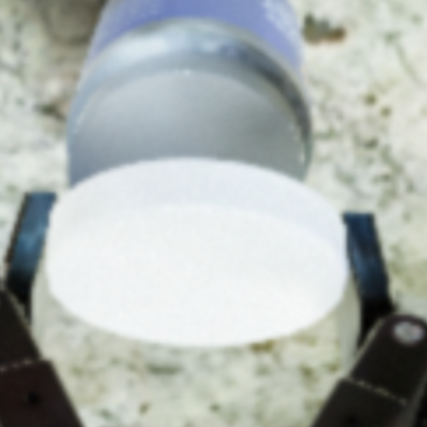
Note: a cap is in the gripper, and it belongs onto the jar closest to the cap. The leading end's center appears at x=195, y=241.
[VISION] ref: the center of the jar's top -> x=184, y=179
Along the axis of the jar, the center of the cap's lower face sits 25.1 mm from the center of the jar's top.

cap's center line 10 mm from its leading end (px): x=193, y=281
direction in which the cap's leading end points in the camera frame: [0.06, -0.84, 0.54]
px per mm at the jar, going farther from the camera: 3.5
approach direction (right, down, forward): [0.05, -0.53, 0.84]
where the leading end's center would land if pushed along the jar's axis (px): x=198, y=181

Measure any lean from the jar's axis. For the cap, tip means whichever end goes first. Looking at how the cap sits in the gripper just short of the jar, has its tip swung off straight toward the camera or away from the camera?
Its tip has swung 24.8° toward the camera.

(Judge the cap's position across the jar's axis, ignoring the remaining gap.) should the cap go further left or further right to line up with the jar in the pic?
further left

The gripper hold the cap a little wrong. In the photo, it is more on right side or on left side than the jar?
Right side
